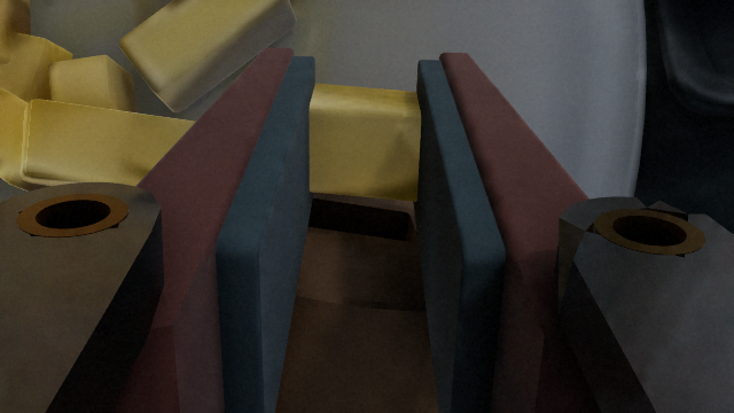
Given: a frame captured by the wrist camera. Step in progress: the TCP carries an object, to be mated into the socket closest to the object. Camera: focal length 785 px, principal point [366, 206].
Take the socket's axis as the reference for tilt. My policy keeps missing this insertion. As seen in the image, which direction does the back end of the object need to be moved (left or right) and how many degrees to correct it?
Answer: Right, 6 degrees

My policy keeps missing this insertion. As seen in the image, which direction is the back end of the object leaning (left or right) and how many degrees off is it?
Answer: Left, 6 degrees

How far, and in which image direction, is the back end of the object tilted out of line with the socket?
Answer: 6° to the left

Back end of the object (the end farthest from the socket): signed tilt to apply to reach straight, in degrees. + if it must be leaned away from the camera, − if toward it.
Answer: 7°

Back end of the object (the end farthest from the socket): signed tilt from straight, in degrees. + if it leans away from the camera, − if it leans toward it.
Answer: -7°

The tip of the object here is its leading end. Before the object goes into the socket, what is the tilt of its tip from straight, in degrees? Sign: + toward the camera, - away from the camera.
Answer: -7°

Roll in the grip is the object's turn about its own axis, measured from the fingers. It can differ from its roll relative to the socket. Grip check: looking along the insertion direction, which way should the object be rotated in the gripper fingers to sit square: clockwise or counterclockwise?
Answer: Counterclockwise

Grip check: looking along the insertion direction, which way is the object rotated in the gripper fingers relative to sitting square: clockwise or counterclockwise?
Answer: Clockwise

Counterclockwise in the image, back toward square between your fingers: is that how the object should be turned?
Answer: Yes

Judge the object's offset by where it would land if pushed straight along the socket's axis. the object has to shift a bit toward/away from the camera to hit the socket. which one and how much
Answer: away, 7.6 mm

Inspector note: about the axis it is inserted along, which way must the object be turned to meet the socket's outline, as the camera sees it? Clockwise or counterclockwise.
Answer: counterclockwise

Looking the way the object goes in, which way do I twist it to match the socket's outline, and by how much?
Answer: Counterclockwise, 6°
